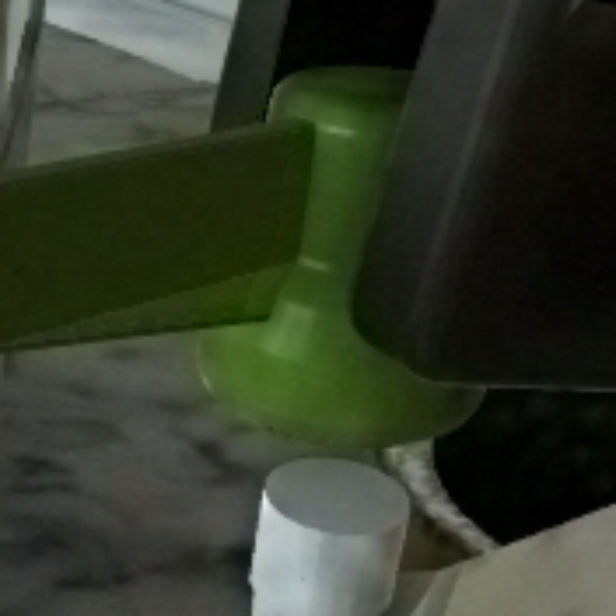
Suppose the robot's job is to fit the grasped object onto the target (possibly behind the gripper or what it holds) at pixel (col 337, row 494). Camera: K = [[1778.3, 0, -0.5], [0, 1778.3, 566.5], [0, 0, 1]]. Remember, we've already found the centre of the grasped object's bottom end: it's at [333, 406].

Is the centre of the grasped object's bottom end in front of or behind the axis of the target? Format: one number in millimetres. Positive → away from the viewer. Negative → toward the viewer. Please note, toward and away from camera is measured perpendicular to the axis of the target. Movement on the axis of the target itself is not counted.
-1.8

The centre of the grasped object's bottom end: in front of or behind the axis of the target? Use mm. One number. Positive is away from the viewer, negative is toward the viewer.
-1.8

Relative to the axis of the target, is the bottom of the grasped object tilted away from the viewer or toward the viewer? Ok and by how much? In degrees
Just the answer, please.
5 degrees toward

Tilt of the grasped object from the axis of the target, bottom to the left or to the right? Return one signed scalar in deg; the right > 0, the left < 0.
1

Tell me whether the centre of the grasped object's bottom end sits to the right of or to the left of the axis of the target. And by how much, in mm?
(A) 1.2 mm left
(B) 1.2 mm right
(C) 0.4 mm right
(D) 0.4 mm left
A

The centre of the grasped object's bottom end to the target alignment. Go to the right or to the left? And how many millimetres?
1.2 mm right
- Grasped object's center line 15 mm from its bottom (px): [369, 178]
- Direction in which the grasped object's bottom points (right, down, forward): [-0.05, 0.87, 0.49]
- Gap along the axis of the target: 7.4 mm
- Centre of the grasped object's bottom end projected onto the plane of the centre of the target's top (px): [316, 505]
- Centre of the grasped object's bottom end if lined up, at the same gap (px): [355, 397]
